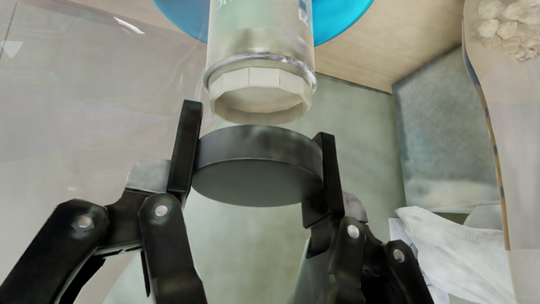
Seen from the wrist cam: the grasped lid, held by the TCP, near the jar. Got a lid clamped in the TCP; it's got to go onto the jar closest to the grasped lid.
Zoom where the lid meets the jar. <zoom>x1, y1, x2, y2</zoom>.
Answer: <zoom>140, 20, 340, 220</zoom>
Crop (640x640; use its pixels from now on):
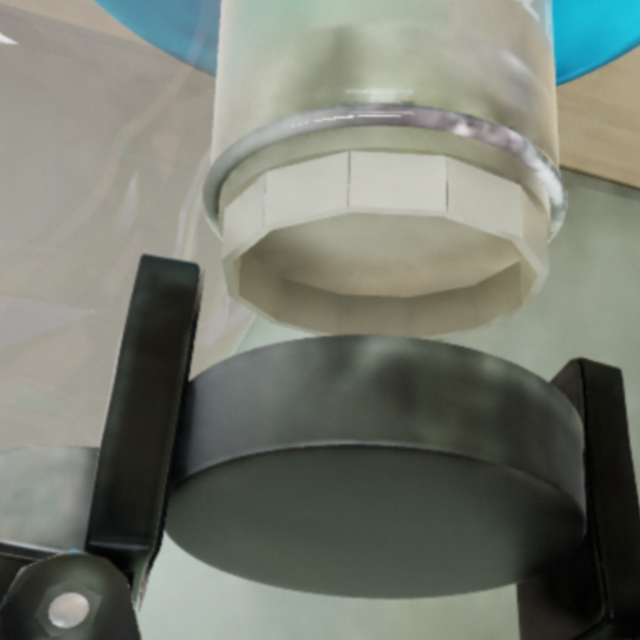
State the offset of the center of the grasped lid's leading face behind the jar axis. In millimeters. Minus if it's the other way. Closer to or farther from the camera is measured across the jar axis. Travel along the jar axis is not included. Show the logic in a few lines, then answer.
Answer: Leading end at (377, 442), jar at (384, 285)
Gap along the axis ≈ 23.6 mm
Pushed straight on, it lands at (379, 266)
Its miss has a component of 19.0 px toward the viewer
Scale that way ≈ 3.19 px/mm
Offset = 19.0 / 3.19 = 6.0 mm
So: -6.0
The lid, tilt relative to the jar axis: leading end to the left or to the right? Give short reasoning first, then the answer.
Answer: Leading end at (377, 442)
10 mm back along its center line: (374, 518)
If it were straight, that would be at (376, 522)
The difference has a component of 2.4 px to the left
At about 8.39 px/mm, that's 2.4 / 8.39 = 0.3 mm
Its rear end leans asin(0.3 / 10) = 2° that way, so its leading end points to the right
So: right
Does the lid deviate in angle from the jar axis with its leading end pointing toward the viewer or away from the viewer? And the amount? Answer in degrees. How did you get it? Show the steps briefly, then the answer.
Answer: If it were straight, the lid would be seen about 75° from end-on
It's seen about 64° from end-on
Its rear end leans 75 - 64 = 11° toward the viewer, so its leading end points away from the viewer
So: away, 11°
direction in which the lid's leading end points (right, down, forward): [0.02, -0.89, 0.46]
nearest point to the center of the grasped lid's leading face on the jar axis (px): (383, 454)
